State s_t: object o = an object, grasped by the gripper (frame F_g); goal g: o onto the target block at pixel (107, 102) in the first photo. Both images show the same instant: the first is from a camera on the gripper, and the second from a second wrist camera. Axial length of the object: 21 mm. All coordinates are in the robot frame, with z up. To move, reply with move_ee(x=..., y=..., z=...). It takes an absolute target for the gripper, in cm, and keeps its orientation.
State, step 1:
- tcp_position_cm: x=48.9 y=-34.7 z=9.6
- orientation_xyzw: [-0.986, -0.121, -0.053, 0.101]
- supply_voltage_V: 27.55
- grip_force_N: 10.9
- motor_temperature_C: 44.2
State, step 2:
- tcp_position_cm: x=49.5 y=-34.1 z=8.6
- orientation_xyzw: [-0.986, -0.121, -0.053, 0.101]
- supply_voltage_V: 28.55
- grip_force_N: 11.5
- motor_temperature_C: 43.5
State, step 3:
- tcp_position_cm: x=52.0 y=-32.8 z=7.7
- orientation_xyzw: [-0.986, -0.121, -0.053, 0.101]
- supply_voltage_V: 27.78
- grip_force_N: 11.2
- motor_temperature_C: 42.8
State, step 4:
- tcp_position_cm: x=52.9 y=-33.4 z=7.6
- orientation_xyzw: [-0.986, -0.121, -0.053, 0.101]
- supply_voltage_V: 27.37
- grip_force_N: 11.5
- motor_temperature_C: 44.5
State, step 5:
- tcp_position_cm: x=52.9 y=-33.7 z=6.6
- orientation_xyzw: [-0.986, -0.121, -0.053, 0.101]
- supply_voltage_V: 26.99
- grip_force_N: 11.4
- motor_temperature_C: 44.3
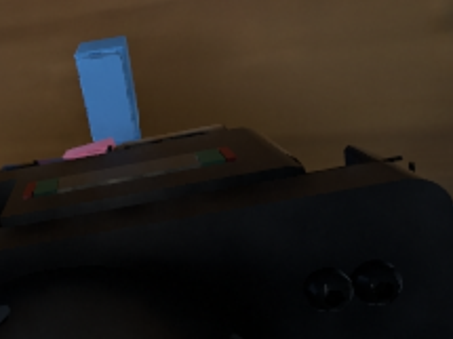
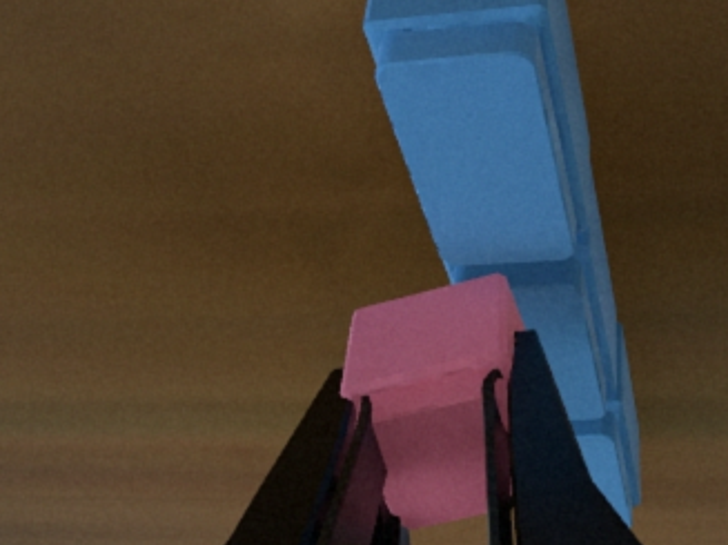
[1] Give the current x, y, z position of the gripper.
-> x=52.9 y=-33.7 z=6.6

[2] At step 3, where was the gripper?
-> x=52.0 y=-32.8 z=7.7

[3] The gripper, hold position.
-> move_ee(x=52.9, y=-33.7, z=6.6)
